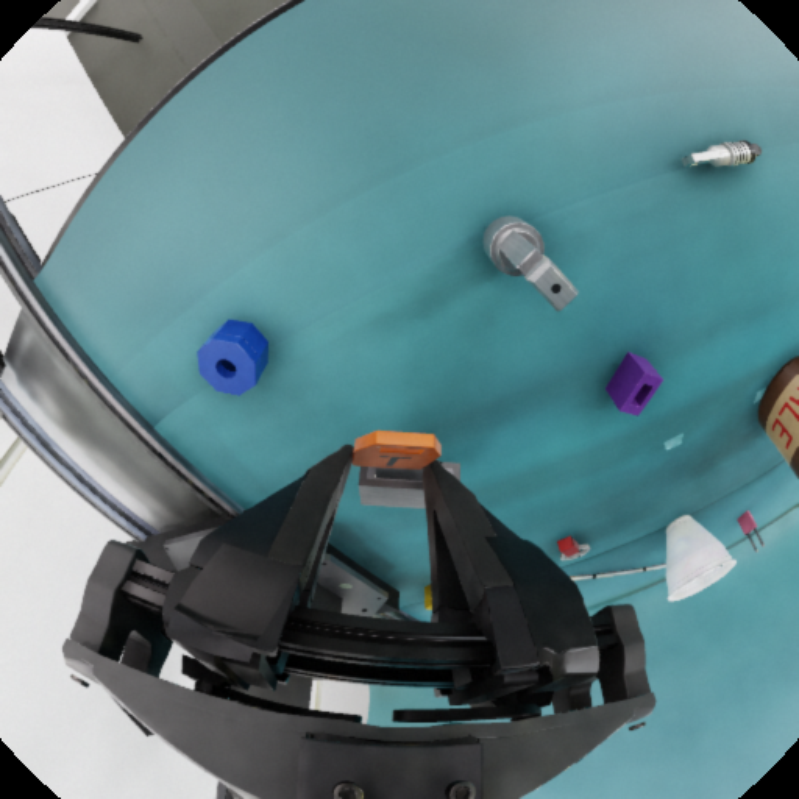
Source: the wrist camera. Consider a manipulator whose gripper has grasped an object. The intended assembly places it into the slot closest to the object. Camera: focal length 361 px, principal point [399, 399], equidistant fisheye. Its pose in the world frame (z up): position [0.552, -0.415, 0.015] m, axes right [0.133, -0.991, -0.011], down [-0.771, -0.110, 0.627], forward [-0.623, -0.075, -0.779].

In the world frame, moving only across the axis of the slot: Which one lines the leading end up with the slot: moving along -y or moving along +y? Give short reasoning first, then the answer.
Move right ≈ 11.3 mm, along [-0.03, -0.98, 0.18]
Move to the far side ≈ -0.7 mm, along [0.41, -0.18, -0.90]
y: 11.3 × -0.98 + -0.7 × -0.18 = -10.9 mm
Final answer: -y
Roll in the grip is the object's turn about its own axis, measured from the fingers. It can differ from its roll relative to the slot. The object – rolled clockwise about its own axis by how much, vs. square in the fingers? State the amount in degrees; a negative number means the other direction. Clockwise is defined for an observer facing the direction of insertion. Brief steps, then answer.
Across its leading end, its midline runs from [352, 460] to [420, 464]
Square in the fingers, that would run from [352, 457] to [420, 468]
So it's rolled about 6° counterclockwise
Final answer: -6
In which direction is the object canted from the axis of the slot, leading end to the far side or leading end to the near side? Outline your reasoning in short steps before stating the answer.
Leading end at [386, 462]
30 mm back along its center line: [397, 450]
If it were straight, that would be at [390, 438]
The difference has a component of 9.2 px to the near side
At about 2.63 px/mm, that's 9.2 / 2.63 = 3.5 mm
Its back end leans asin(3.5 / 30) = 7° that way, so its leading end points to the far side
Final answer: far side
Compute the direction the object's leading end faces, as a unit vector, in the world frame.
[-0.85, 0.05, -0.52]
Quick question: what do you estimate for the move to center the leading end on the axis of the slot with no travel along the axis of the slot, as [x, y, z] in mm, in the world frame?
[-0.7, -11.0, 2.7]
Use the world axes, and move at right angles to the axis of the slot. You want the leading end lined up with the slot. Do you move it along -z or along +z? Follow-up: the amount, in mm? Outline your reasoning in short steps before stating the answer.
Move right ≈ 11.3 mm, along [-0.03, -0.98, 0.18]
Move to the far side ≈ -0.7 mm, along [0.41, -0.18, -0.90]
z: 11.3 × 0.18 + -0.7 × -0.9 = 2.7 mm
Final answer: 2.7 mm +z
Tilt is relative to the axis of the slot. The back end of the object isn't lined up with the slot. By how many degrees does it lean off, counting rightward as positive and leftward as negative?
+6°
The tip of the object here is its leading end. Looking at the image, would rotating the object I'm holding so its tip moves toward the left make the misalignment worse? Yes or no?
Yes
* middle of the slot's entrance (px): [410, 473]
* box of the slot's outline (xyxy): [375, 465, 445, 481]
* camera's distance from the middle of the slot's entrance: 16.2 cm
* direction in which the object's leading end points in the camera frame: [-0.15, 0.32, 0.93]
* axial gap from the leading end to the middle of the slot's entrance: 4.6 mm
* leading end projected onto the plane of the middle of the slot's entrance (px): [386, 466]
